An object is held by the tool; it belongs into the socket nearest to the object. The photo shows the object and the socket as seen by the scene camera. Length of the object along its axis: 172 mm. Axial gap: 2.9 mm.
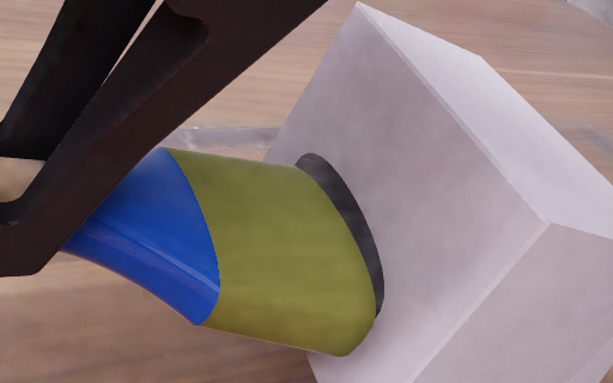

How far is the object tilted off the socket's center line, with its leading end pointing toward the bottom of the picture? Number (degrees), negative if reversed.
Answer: -2.2

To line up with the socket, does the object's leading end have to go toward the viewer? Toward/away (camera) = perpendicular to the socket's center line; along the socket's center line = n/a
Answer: yes

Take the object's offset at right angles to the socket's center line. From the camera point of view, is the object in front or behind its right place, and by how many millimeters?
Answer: Behind, 0.8 mm

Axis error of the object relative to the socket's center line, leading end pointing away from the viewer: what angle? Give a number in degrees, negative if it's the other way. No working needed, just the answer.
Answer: 5.6

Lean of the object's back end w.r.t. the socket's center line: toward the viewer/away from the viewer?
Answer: toward

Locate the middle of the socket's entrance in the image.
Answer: (325,240)

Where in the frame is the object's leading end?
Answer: (311,254)

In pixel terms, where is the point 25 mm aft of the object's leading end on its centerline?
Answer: (226,243)

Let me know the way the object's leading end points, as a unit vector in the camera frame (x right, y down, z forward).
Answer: [0.75, 0.15, 0.64]

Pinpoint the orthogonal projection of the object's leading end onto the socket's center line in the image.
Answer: (316,238)

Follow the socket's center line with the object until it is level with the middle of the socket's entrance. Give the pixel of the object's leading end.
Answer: (320,256)

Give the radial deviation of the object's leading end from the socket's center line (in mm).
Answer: 4.1
